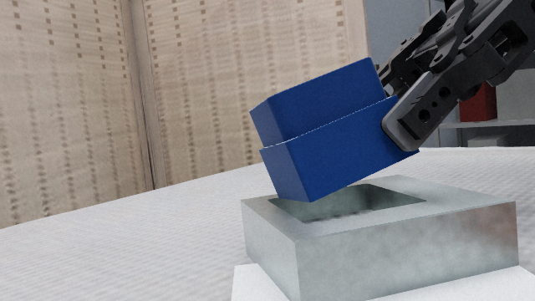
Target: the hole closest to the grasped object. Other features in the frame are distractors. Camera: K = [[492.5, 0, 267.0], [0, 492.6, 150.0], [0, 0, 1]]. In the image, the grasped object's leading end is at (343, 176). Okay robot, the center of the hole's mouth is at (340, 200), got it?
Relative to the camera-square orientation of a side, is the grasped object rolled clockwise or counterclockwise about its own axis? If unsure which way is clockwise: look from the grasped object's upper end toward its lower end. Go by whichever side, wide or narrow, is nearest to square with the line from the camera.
Counterclockwise
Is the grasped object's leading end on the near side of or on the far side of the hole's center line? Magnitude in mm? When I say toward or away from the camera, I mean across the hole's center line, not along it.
Hard to tell from this view: somewhere between 11.0 mm to the near side and 0.0 mm. I'd look again from closer, or from another side.
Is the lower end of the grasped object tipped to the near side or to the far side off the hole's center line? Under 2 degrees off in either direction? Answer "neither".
neither
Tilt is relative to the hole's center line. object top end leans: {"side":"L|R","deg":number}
{"side":"L","deg":17}
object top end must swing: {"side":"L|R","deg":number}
{"side":"R","deg":17}
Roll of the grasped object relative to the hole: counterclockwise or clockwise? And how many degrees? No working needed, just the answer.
0 degrees
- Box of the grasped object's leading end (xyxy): [277, 151, 421, 202]
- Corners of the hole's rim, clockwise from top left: (266, 199), (367, 183), (428, 201), (304, 223)
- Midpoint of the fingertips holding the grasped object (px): (366, 142)
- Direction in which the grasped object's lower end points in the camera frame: [0.39, 0.92, 0.03]
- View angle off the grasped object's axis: 82 degrees
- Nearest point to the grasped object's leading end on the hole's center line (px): (338, 176)
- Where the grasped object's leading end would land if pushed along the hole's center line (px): (345, 200)
